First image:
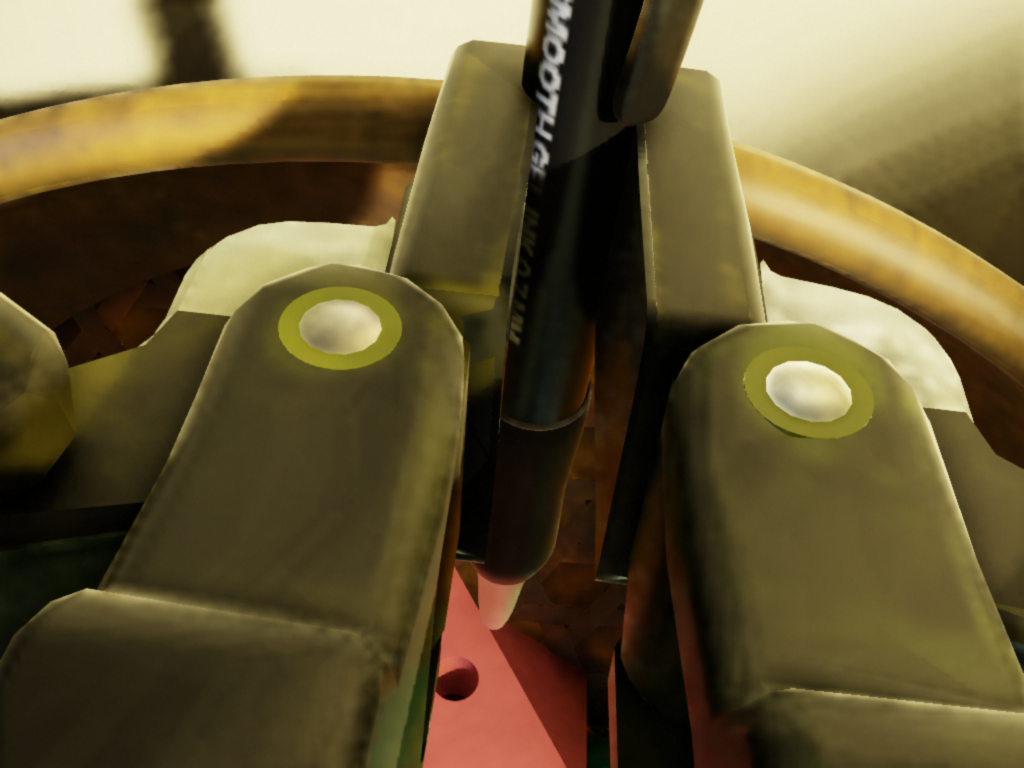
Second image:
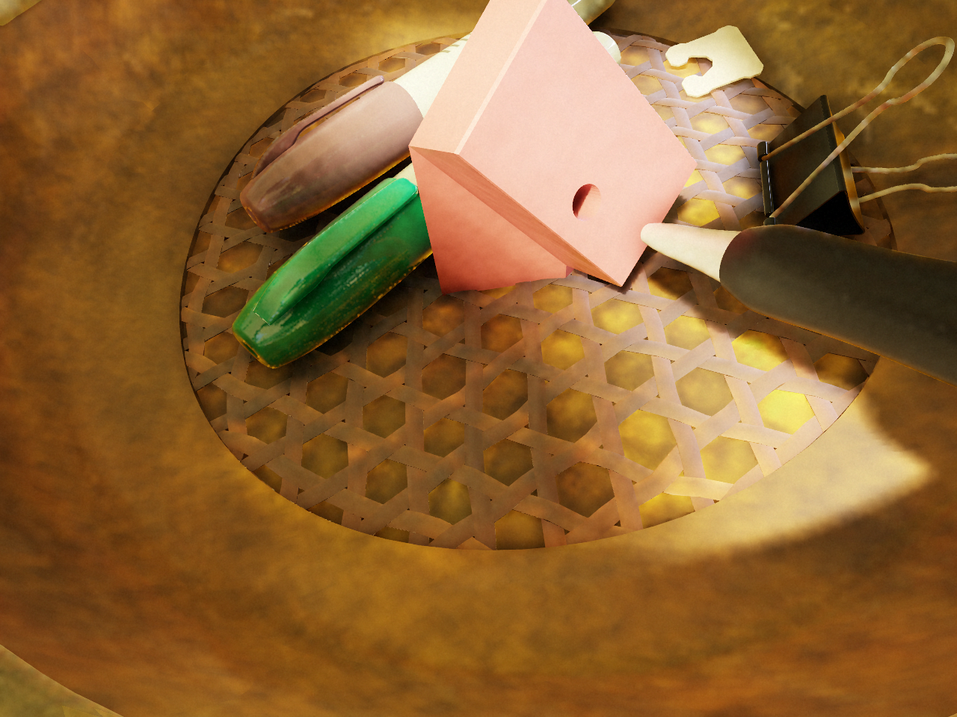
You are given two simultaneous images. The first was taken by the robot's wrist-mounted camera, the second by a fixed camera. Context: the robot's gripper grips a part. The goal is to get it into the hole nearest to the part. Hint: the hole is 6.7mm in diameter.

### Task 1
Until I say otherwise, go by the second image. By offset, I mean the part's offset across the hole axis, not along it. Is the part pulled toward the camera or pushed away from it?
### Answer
pulled
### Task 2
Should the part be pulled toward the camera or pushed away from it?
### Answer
pushed
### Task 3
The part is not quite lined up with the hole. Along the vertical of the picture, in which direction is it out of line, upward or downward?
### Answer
Downward
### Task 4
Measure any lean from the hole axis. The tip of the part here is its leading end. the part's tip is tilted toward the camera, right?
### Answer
no
